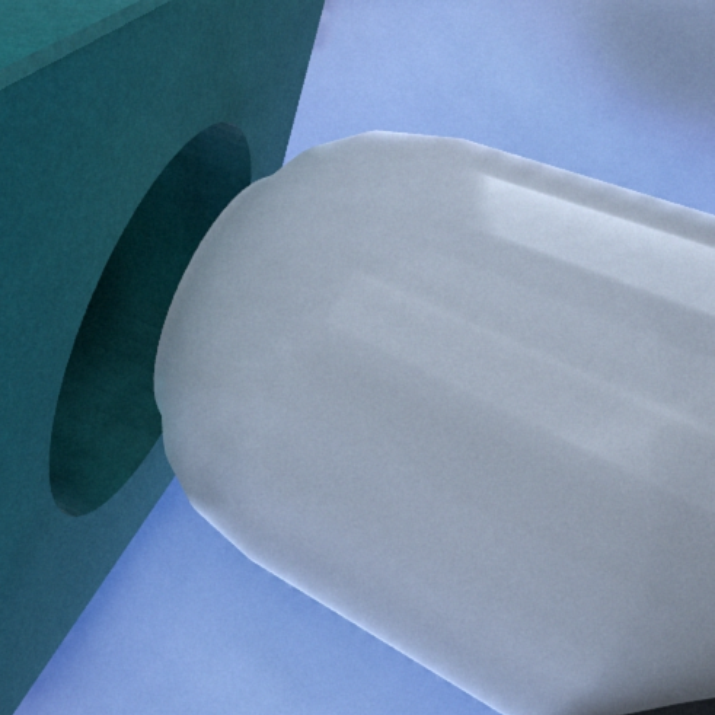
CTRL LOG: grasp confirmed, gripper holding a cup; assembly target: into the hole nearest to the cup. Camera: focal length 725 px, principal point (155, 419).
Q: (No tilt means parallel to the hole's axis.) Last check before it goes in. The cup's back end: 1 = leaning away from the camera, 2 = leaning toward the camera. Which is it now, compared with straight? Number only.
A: 2
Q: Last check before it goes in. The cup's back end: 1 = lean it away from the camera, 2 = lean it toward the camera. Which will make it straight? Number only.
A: 1
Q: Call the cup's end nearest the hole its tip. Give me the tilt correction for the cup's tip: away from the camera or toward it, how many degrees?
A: Toward the camera, 7°
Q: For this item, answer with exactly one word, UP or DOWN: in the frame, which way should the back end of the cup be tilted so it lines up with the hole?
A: UP
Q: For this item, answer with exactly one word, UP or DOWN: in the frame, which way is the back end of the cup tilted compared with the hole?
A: DOWN
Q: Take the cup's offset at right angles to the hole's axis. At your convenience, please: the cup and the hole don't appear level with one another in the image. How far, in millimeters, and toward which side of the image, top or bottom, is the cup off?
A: Toward the top, 7.6 mm
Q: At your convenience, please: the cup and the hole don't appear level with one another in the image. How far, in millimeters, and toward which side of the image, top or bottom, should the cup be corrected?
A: Toward the bottom, 7.6 mm
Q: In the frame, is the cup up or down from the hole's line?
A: It's up from the line in the frame.
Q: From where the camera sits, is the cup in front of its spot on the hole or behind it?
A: in front
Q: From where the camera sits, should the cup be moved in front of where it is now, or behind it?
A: behind
